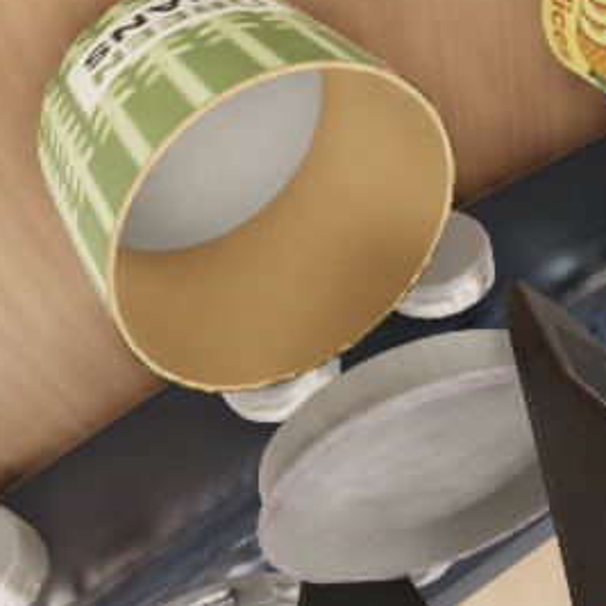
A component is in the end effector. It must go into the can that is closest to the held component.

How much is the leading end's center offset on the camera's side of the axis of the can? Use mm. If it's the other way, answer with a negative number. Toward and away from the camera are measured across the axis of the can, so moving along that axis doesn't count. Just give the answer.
-31
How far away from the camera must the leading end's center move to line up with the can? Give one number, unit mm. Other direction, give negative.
-31
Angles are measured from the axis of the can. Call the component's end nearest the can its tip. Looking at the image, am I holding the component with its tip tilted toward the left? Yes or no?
No
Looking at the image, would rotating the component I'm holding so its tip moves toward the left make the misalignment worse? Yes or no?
No
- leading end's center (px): x=421, y=443
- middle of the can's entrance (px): x=294, y=242
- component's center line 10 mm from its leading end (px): x=441, y=490
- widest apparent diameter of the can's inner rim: 375 px
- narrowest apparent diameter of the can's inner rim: 269 px
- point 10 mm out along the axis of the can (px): x=323, y=276
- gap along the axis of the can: 26 mm
